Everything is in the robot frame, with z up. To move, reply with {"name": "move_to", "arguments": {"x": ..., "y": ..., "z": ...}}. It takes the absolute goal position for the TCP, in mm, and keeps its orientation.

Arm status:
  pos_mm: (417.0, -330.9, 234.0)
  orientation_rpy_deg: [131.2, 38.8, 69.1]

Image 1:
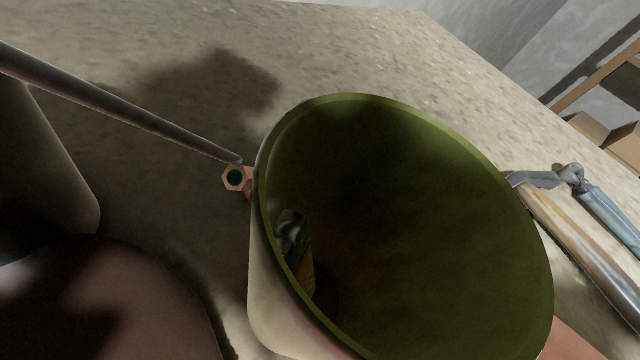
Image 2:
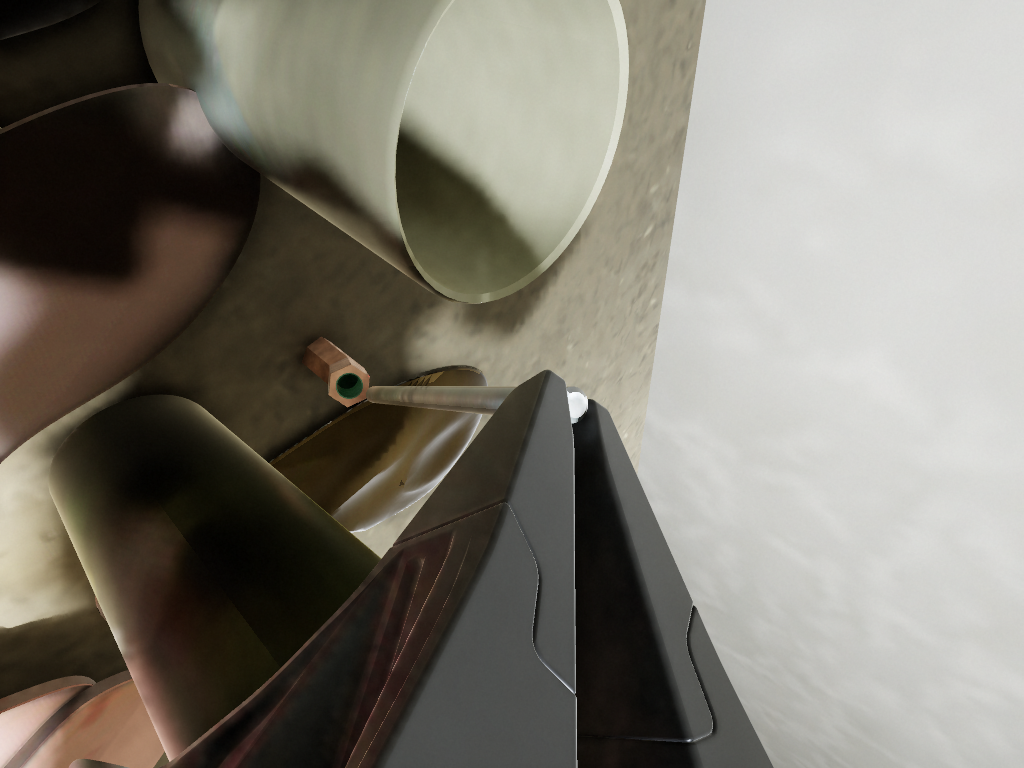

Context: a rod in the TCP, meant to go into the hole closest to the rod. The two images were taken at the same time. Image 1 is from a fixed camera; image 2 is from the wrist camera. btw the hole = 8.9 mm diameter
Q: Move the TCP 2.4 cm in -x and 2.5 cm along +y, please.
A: {"name": "move_to", "arguments": {"x": 393.0, "y": -305.9, "z": 234.0}}
